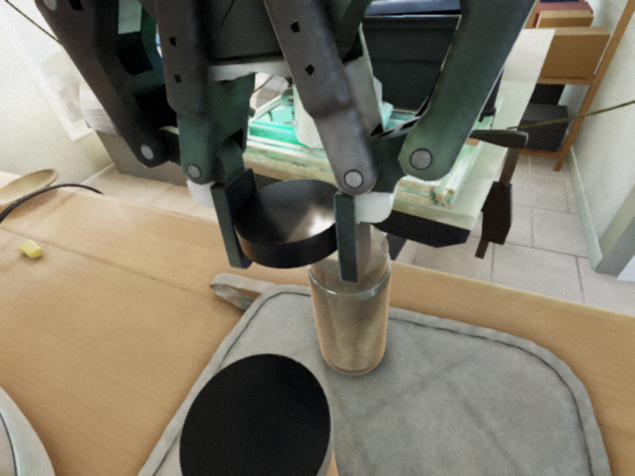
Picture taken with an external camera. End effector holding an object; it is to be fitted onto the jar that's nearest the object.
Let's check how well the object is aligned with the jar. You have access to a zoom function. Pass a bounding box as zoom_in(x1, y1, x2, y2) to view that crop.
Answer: zoom_in(160, 140, 450, 430)
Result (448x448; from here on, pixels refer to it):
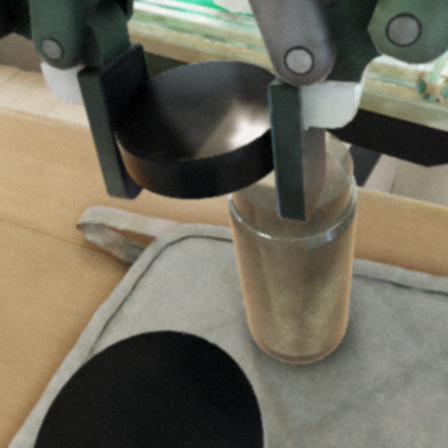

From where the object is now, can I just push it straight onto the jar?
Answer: No. Swing the object's back end 2° to the right and 3° toward the viewer, pivoting on its lower end. Shift the object 21.0 mm to the right and 5.9 mm away from the viewer. Then push it straight on.

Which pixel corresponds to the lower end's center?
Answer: (208, 139)

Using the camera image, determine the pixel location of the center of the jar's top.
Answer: (289, 164)

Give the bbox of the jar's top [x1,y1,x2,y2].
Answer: [228, 124, 353, 211]

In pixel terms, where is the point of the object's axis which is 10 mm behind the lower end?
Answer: (201, 107)

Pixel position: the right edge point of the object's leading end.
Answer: (293, 127)

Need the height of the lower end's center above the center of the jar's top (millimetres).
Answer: 17.9 mm

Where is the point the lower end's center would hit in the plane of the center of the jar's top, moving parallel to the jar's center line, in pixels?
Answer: (217, 187)
